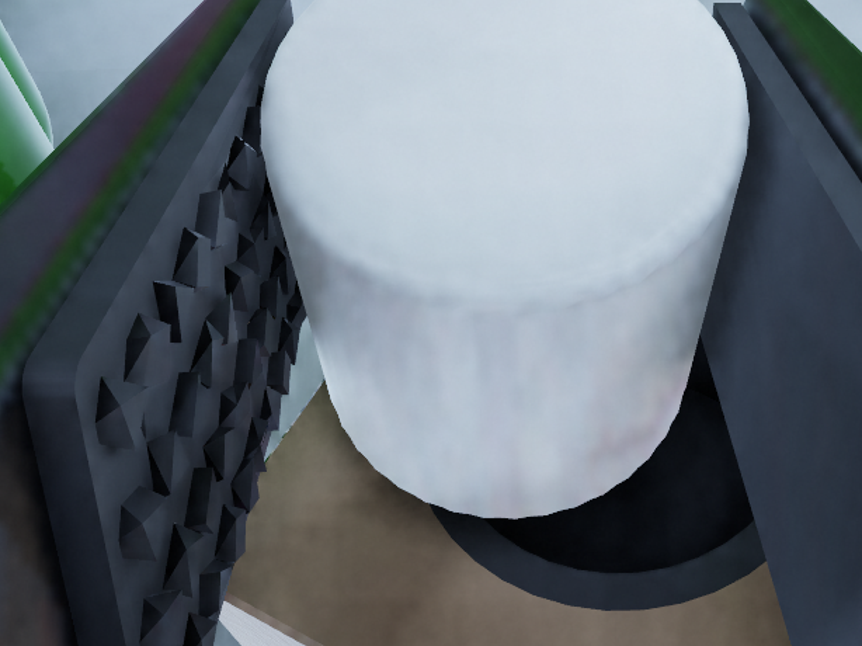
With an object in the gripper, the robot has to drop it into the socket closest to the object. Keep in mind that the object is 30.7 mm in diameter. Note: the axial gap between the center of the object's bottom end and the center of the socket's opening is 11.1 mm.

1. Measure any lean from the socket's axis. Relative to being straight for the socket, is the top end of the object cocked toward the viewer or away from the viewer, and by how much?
Toward the viewer, 8°
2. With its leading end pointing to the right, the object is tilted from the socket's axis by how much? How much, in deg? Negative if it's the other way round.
-7
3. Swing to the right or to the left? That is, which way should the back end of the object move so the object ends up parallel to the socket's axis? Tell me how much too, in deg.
Left, 7 degrees
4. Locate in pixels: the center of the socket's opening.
x=616, y=406
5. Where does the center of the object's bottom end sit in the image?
x=505, y=349
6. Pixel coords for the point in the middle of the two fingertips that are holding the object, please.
x=501, y=147
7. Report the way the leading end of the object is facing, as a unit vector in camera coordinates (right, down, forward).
[0.04, 0.55, 0.84]
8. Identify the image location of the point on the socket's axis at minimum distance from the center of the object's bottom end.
x=607, y=336
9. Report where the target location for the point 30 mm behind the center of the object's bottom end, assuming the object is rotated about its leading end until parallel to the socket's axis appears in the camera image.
x=439, y=89
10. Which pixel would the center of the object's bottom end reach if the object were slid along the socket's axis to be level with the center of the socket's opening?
x=522, y=416
